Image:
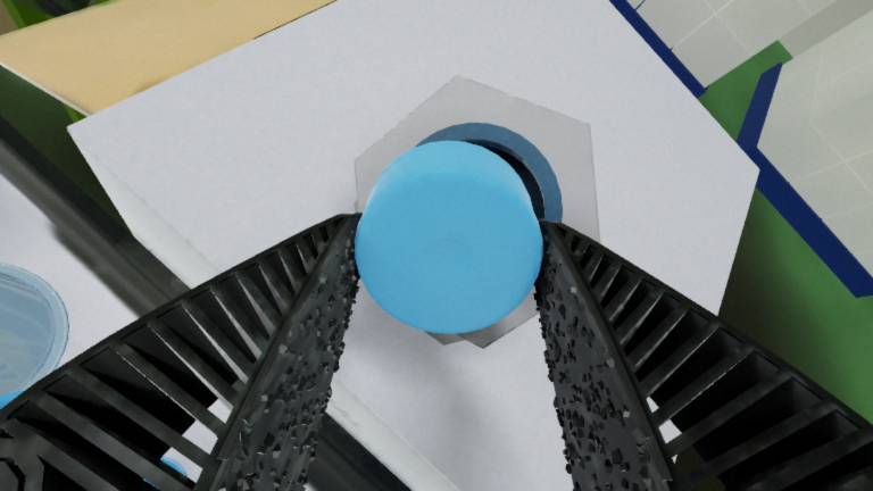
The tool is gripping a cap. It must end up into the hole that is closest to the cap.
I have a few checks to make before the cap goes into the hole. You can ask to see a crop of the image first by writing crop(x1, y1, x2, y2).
crop(320, 30, 660, 370)
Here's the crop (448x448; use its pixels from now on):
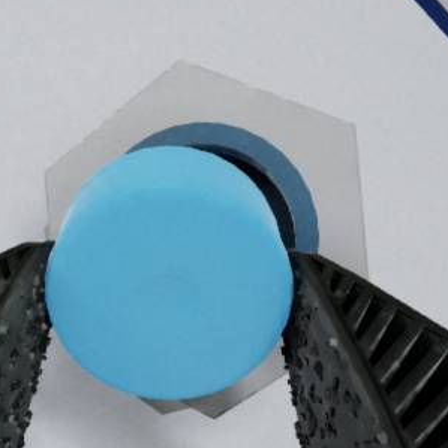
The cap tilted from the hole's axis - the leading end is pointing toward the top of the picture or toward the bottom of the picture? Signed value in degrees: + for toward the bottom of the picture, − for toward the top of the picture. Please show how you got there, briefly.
Leading end at [168, 254]
10 mm back along its center line: [168, 284]
If it were straight, that would be at [153, 254]
The difference has a component of 30.0 px toward the bottom of the picture
At about 7.26 px/mm, that's 30.0 / 7.26 = 4.1 mm
Its tail end leans asin(4.1 / 10) = 24° that way, so its leading end points toward the top of the picture
Final answer: -24
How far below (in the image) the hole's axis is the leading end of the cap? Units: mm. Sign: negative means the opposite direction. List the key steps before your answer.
Leading end at [168, 254], hole at [196, 240]
Gap along the axis ≈ 26.4 mm
Pushed straight in, it lands at [196, 255]
Its miss has a component of 15.1 px toward the bottom of the picture
Scale that way ≈ 4.94 px/mm
Offset = 15.1 / 4.94 = 3.1 mm
Final answer: 3.1
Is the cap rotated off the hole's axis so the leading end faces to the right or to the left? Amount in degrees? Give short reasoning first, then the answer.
Leading end at [168, 254]
10 mm back along its center line: [168, 284]
If it were straight, that would be at [153, 254]
The difference has a component of 13.1 px to the right
At about 7.1 px/mm, that's 13.1 / 7.1 = 1.8 mm
Its tail end leans asin(1.8 / 10) = 10° that way, so its leading end points to the left
Final answer: Left, 10°
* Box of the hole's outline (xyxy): [105, 143, 296, 335]
